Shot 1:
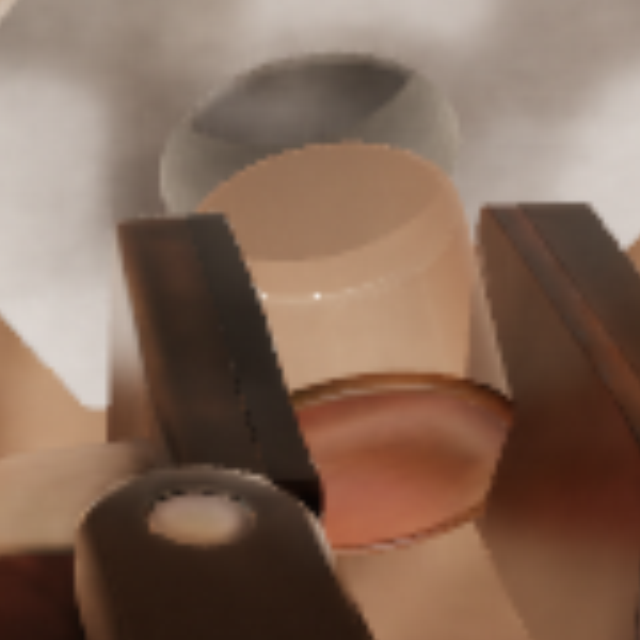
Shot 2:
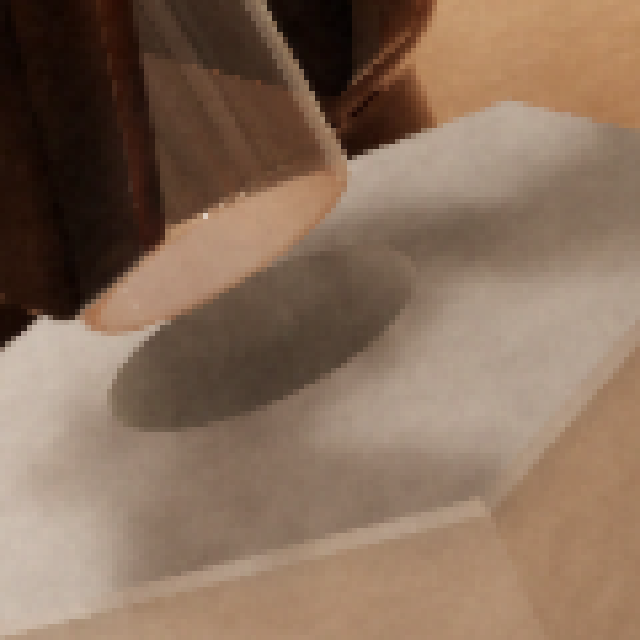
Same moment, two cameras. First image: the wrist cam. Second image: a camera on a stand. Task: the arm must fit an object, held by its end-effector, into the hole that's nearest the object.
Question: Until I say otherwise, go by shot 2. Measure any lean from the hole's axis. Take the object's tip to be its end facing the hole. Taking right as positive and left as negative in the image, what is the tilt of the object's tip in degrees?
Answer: 5.1°
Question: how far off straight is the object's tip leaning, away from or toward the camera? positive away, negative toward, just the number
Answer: -4.2°
